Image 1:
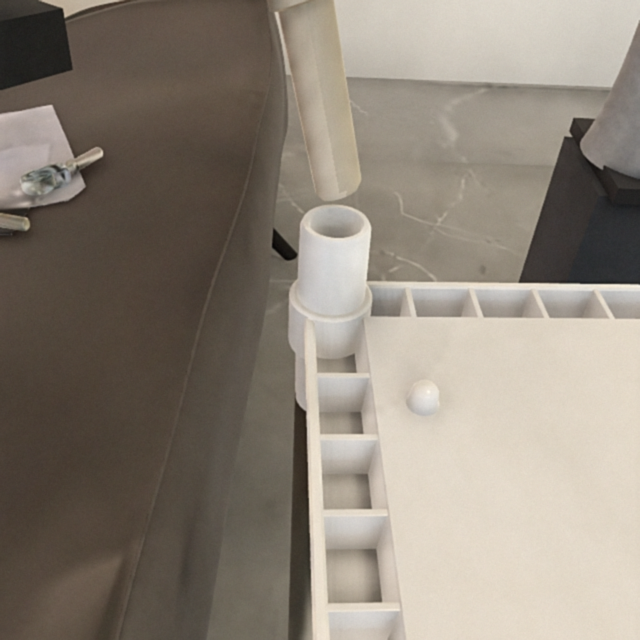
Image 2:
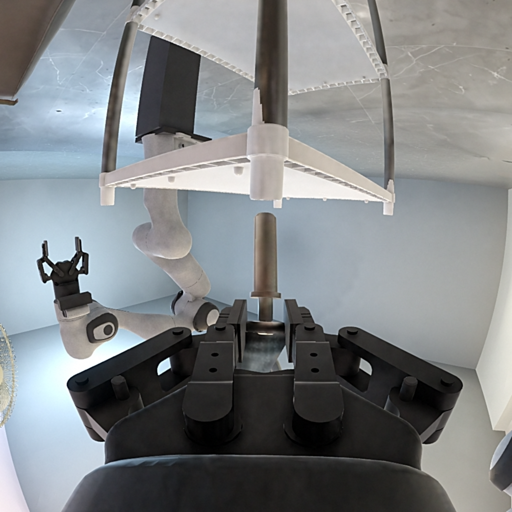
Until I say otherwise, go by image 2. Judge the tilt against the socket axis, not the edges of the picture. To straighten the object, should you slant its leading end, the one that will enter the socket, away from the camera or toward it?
toward
